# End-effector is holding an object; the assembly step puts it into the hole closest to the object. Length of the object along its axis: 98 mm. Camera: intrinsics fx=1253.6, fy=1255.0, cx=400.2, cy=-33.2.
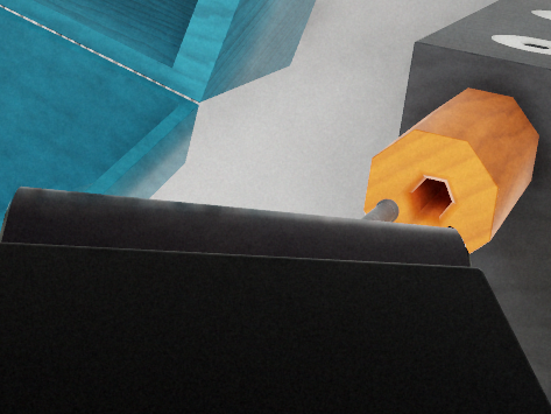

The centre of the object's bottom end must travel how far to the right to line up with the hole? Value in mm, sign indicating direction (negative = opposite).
0.3
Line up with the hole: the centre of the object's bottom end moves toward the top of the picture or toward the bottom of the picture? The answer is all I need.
Down
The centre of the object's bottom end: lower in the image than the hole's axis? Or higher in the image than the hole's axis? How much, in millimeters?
Higher, 4.4 mm
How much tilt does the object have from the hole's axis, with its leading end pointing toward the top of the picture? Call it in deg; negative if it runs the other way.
1
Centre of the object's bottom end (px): [390, 208]
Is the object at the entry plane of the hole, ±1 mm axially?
No
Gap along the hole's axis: 23.4 mm
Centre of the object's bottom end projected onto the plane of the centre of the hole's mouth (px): [428, 172]
